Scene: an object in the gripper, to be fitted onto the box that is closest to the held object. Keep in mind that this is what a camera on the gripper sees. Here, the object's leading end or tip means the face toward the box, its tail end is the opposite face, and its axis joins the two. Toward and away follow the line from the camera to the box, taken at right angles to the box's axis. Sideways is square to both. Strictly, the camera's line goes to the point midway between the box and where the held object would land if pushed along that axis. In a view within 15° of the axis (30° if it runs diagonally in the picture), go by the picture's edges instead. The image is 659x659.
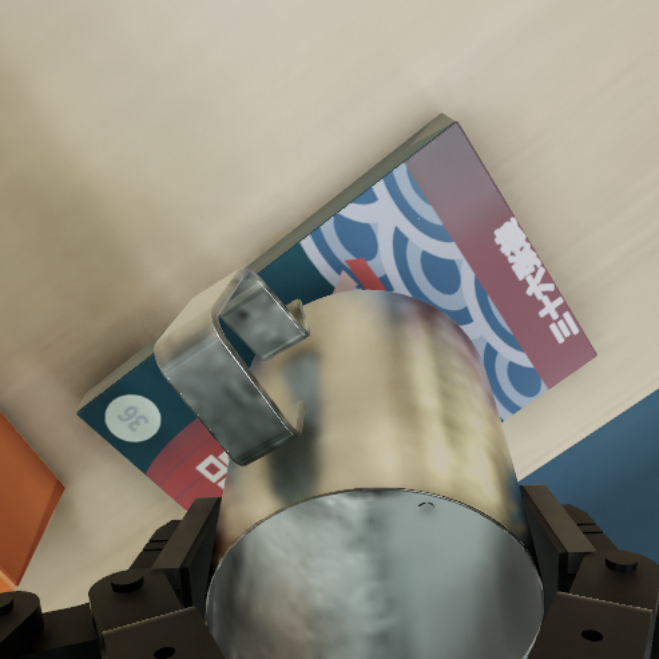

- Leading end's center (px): (367, 400)
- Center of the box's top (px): (352, 383)
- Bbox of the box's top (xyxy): [73, 112, 599, 587]
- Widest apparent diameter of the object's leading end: 238 px
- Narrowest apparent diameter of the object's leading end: 206 px
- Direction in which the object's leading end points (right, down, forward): [-0.02, -0.52, 0.85]
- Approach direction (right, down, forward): [-0.19, -0.45, 0.87]
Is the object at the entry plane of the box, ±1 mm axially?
No
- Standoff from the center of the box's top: 27.3 mm
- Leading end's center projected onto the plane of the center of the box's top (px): (351, 364)
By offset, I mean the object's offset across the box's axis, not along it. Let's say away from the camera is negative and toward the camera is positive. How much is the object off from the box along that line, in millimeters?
+6.5 mm
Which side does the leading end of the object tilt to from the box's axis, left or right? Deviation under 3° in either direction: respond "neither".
Right
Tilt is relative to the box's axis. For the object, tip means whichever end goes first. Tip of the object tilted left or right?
Right
